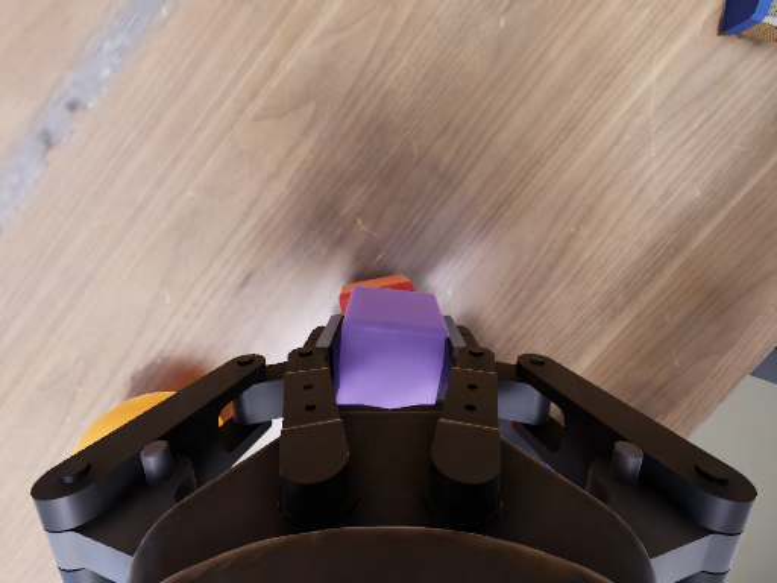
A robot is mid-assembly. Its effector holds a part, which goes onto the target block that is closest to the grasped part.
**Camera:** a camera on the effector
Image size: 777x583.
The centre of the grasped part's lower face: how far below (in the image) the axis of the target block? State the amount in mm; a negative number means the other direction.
-2.0

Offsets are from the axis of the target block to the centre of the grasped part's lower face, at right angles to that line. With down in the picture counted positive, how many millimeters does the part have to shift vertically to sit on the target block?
2.0 mm

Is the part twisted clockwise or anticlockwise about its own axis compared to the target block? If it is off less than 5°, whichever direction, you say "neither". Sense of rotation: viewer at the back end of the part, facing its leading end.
clockwise

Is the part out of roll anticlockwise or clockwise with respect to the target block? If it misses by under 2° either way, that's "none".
clockwise

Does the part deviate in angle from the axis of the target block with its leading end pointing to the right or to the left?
right

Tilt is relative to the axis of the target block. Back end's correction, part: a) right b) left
a

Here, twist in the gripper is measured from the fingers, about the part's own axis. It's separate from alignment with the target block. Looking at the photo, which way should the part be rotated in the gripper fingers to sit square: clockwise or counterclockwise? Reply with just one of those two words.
counterclockwise

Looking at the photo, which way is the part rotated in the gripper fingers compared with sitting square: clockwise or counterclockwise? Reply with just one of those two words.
clockwise

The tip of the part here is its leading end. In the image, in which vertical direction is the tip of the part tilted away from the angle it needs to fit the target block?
Up

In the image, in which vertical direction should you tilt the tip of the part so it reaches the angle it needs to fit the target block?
Down

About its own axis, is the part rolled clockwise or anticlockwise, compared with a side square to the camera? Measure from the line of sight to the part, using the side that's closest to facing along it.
clockwise

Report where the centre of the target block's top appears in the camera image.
[382, 324]

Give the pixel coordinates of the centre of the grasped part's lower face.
[389, 325]

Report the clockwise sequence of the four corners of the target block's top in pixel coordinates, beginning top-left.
[338, 296], [412, 281], [424, 351], [353, 366]

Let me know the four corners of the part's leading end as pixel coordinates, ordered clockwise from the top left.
[353, 284], [436, 293], [423, 364], [347, 356]

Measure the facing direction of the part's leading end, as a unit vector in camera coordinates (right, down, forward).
[0.00, -0.35, 0.94]

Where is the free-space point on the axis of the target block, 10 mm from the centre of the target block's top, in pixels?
[384, 329]

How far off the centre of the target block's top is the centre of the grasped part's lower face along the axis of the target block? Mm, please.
Hard to tell from nearly end-on: probably 0 to 15 mm. A look from the side would help.

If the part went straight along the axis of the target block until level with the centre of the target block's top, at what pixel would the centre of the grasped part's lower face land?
[388, 320]

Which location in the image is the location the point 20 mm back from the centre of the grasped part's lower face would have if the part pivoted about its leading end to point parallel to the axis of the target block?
[394, 336]

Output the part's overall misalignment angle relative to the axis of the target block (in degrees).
13.2°
